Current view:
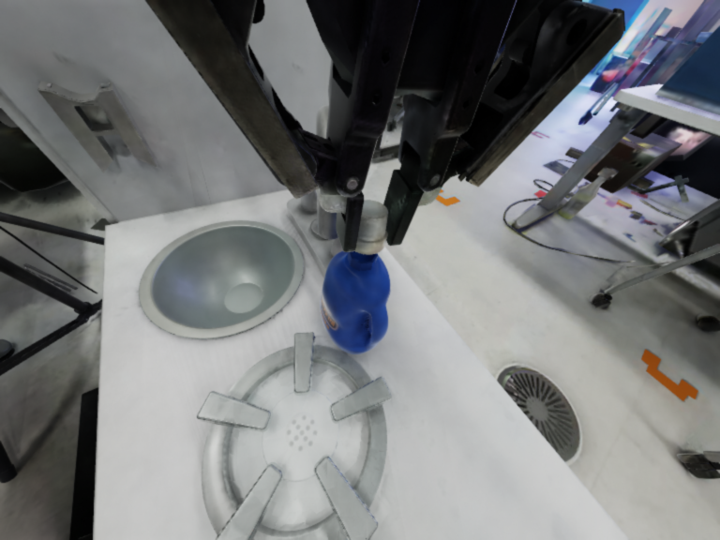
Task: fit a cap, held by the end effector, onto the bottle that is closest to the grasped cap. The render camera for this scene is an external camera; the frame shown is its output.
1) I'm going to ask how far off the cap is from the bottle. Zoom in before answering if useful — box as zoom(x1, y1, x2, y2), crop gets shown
zoom(300, 180, 410, 290)
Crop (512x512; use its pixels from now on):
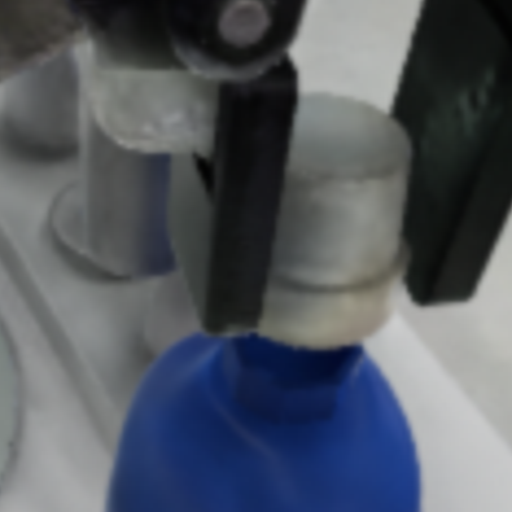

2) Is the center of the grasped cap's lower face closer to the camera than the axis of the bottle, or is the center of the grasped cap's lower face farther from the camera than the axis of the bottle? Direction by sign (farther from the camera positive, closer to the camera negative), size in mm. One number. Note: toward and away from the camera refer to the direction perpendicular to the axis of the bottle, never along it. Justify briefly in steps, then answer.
Lower end at (305, 286), bottle at (295, 337)
Gap along the axis ≈ 10.8 mm
Pushed straight on, it lands at (294, 340)
Its miss has a component of 3.2 px closer to the camera
Scale that way ≈ 5.16 px/mm
Offset = 3.2 / 5.16 = 0.6 mm
Answer: -0.6

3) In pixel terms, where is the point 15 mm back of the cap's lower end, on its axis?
(323, 194)

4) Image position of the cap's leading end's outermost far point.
(318, 230)

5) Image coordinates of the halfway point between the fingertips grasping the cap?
(316, 268)

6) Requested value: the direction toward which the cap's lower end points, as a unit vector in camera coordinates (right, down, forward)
[-0.13, 0.67, 0.73]

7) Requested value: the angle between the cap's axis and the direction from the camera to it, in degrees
50

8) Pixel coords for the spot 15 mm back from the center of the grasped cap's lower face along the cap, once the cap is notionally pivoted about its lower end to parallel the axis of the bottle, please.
(324, 199)

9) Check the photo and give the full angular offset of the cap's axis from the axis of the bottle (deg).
4
